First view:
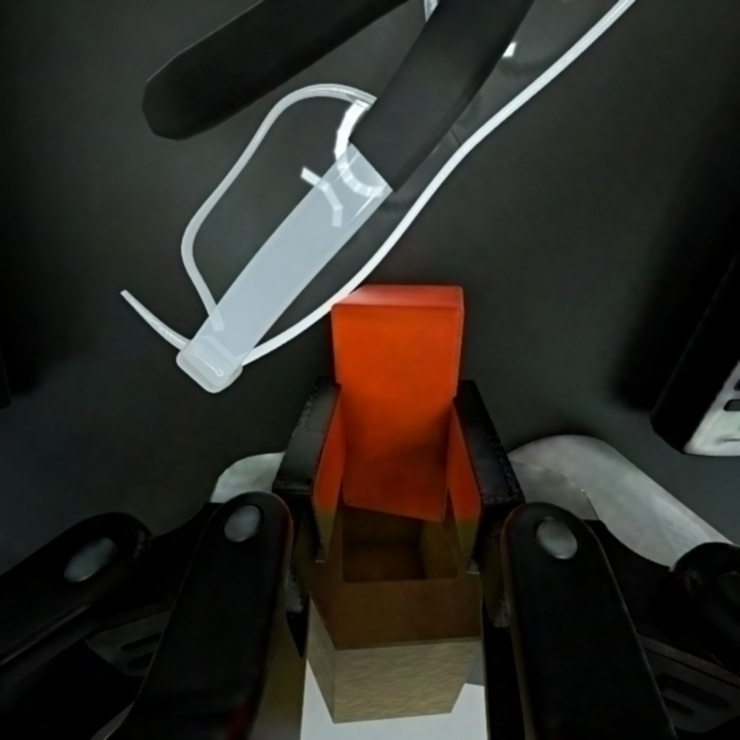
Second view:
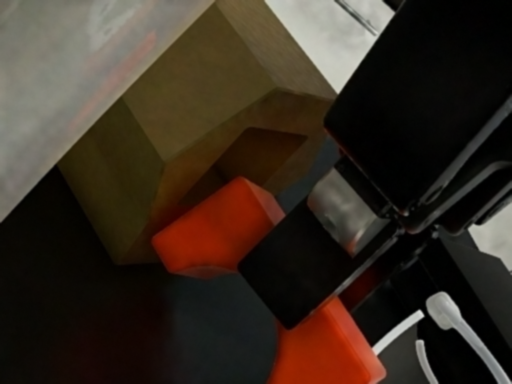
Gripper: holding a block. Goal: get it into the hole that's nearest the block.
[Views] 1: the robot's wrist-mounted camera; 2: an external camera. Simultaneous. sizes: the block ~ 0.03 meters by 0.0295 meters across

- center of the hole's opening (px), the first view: (393, 526)
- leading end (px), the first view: (400, 480)
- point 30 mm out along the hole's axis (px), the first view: (405, 448)
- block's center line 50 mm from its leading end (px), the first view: (403, 335)
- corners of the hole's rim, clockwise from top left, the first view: (342, 486), (430, 484), (459, 577), (342, 583)
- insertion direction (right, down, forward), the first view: [-0.07, 0.88, 0.46]
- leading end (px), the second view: (212, 213)
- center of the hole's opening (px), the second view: (244, 169)
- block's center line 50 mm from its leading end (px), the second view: (309, 371)
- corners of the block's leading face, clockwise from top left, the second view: (147, 238), (240, 173), (270, 191), (187, 249)
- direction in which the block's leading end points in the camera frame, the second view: [-0.52, -0.81, 0.29]
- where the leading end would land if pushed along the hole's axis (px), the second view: (204, 202)
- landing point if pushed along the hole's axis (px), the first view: (398, 488)

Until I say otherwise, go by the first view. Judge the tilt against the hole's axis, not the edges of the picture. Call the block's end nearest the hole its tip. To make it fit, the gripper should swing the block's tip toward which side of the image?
Left

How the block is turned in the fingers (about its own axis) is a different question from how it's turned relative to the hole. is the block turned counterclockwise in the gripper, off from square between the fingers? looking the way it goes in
no

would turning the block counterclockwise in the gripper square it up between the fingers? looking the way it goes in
yes

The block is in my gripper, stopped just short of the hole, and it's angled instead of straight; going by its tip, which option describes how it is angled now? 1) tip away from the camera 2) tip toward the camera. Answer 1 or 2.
2

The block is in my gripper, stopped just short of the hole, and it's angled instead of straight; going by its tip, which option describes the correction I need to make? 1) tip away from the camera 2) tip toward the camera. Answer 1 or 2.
1

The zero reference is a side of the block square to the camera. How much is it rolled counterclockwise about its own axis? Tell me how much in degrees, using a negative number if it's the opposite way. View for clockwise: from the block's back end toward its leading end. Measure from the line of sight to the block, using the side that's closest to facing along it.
-9

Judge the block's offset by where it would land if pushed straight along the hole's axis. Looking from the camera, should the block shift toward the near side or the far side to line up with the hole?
Near side

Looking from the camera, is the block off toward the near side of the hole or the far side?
Far side

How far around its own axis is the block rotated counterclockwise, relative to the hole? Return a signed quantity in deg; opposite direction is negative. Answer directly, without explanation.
-19

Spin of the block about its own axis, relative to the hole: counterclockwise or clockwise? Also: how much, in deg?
clockwise, 19°
